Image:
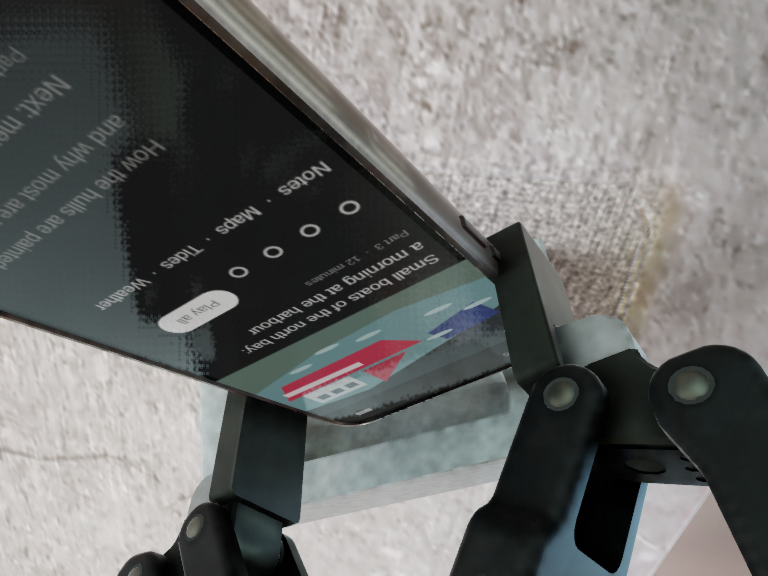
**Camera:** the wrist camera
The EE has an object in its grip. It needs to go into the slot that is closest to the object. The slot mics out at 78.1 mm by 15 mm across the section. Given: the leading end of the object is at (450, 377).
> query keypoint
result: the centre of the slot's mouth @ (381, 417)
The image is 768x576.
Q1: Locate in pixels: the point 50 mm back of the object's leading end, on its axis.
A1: (344, 318)
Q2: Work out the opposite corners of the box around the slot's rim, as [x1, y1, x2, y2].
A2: [264, 361, 514, 470]
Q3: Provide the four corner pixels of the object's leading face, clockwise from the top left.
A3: (361, 396), (544, 321), (555, 353), (366, 426)
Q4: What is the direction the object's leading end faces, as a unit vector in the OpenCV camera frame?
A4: [0.56, 0.37, 0.74]
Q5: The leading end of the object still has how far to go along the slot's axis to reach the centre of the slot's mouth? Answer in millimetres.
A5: 7.8 mm
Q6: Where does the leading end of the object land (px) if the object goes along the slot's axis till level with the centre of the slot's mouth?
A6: (456, 384)
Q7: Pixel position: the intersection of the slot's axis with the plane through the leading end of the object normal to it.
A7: (372, 411)
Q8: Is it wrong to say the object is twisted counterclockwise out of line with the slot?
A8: No
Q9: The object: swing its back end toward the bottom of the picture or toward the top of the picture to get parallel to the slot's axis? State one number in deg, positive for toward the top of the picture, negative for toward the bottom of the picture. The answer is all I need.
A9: -1
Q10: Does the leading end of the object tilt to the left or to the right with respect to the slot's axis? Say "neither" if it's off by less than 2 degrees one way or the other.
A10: right
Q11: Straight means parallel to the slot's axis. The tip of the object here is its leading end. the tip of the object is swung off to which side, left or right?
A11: right
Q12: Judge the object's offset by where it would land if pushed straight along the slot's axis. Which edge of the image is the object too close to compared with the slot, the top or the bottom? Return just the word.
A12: top
